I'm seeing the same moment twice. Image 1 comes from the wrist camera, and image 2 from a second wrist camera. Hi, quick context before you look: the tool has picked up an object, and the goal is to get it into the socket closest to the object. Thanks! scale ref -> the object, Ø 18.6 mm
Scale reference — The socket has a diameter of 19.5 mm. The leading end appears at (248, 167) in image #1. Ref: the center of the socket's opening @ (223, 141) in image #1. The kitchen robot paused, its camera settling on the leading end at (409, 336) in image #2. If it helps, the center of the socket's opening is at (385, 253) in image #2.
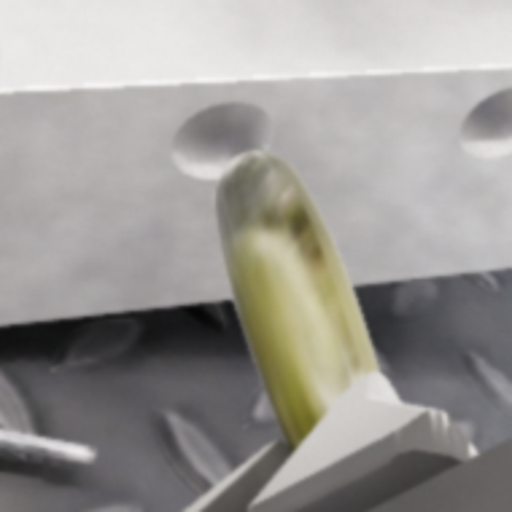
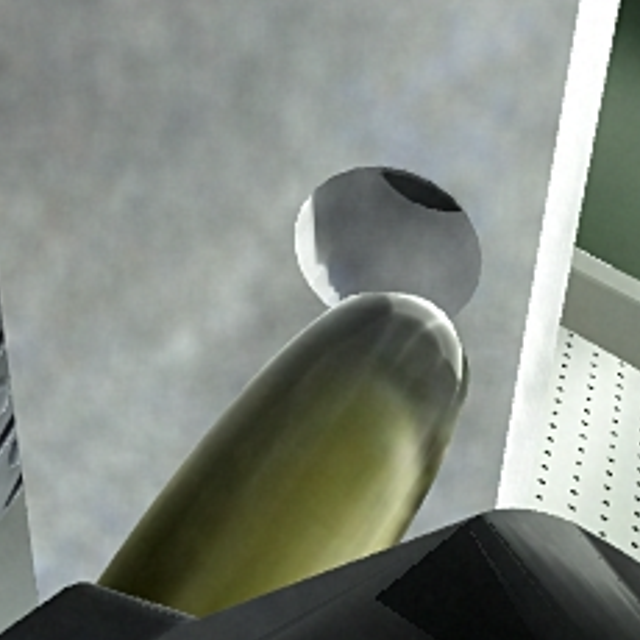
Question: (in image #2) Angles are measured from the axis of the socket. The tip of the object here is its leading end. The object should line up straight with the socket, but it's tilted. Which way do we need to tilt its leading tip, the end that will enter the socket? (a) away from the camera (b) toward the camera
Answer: a
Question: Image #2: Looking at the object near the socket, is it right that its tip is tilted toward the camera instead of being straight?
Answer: Yes
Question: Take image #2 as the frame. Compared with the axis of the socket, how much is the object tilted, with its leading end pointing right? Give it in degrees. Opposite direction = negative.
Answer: 7
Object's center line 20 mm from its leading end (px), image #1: (283, 265)
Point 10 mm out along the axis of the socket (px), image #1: (236, 180)
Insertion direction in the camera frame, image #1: [-0.29, -0.59, 0.75]
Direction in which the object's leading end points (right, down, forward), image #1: [-0.32, -0.70, 0.64]
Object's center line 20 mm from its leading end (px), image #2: (316, 469)
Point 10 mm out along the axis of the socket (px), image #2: (358, 305)
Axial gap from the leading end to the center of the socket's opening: 13 mm
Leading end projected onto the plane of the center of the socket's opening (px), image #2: (441, 268)
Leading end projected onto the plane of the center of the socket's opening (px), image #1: (231, 118)
